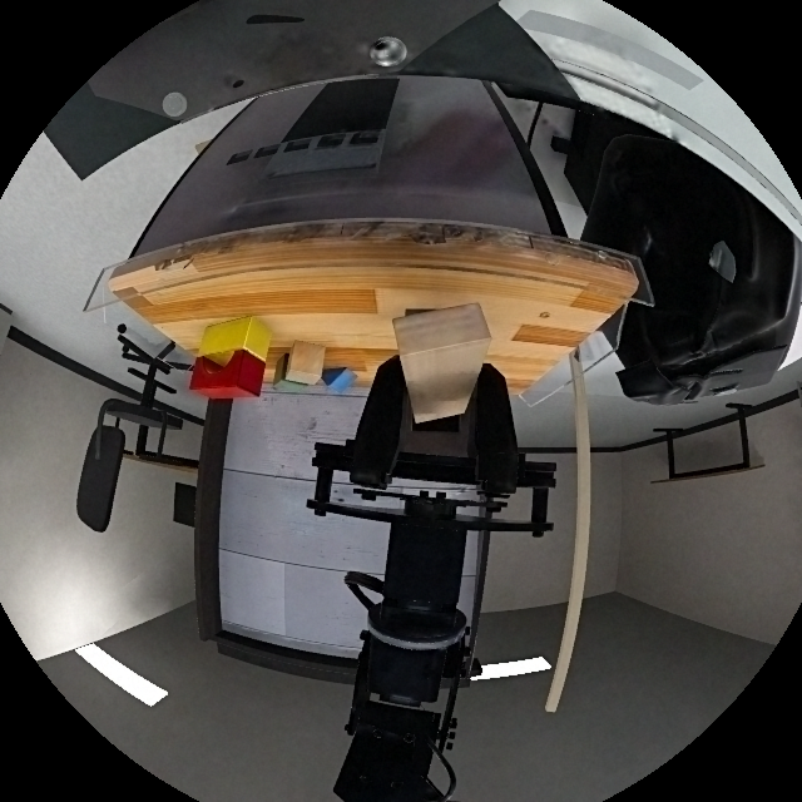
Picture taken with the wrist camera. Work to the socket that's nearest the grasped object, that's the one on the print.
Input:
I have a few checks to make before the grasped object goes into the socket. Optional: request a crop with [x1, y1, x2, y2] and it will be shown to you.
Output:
[390, 310, 530, 450]
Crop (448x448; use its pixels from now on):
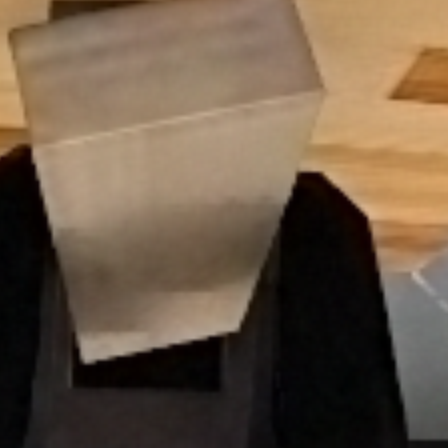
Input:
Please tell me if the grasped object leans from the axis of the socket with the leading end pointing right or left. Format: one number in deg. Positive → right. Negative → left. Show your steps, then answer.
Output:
Leading end at (153, 310)
50 mm back along its center line: (160, 216)
If it were straight, that would be at (160, 215)
The difference has a component of 0.1 px left
At about 7.5 px/mm, that's 0.1 / 7.5 = 0.0 mm
Its rear end leans asin(0.0 / 50) = 0° that way
Final answer: 0
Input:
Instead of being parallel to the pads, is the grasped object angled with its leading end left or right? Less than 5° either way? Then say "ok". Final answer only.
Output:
ok
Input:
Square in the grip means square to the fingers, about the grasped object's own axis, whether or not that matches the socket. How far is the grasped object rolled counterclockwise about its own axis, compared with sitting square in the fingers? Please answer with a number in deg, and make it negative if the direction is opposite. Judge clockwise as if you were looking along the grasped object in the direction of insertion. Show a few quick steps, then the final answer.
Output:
Across its leading end, its midline runs from (74, 326) to (230, 293)
Square in the fingers, that would run from (73, 303) to (232, 316)
So it's rolled about 17° counterclockwise
Final answer: 17
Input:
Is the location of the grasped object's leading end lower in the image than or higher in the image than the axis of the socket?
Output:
higher
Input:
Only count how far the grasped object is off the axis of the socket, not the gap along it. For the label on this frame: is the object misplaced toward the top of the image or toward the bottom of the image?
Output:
Top
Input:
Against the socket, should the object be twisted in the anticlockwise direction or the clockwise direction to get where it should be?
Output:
clockwise
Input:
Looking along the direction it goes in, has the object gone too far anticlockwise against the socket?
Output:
Yes
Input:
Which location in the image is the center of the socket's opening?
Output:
(148, 347)
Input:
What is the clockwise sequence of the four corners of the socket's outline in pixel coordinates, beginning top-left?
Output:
(70, 304), (228, 307), (228, 391), (66, 387)
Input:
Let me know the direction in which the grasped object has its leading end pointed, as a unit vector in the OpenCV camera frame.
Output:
[0.09, 0.27, 0.96]
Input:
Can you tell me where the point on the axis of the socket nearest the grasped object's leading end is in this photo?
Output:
(149, 335)
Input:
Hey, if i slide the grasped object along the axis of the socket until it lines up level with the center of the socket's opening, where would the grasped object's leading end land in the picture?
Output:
(151, 323)
